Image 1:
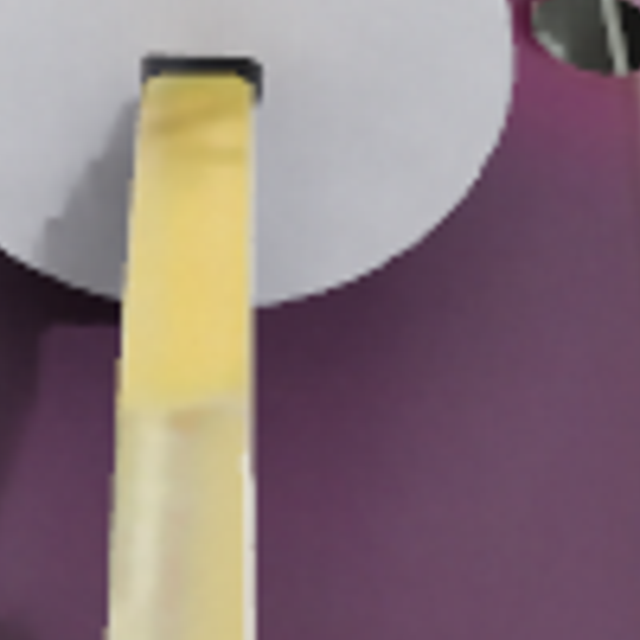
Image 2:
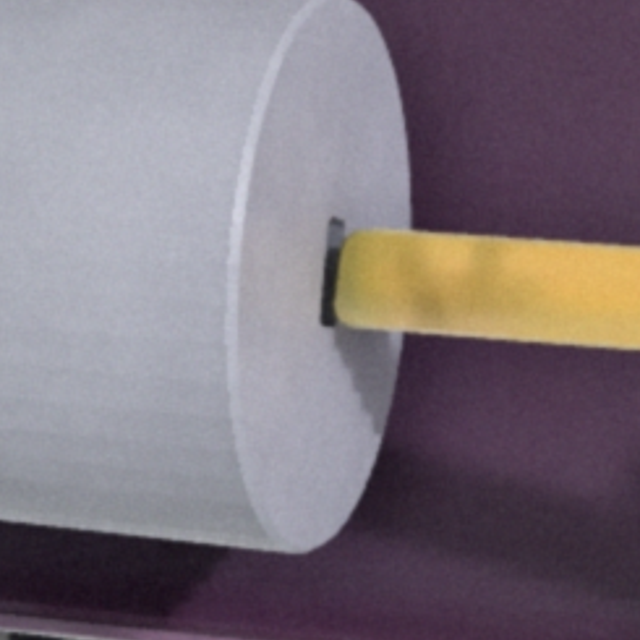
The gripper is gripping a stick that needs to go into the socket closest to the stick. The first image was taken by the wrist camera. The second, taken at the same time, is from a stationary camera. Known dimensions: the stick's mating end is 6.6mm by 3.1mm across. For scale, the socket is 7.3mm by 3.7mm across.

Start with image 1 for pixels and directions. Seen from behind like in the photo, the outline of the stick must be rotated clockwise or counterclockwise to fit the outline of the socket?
clockwise
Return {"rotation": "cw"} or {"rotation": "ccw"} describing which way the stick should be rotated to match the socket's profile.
{"rotation": "cw"}
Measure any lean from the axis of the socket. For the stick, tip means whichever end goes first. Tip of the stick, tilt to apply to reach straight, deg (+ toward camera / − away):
6.6°
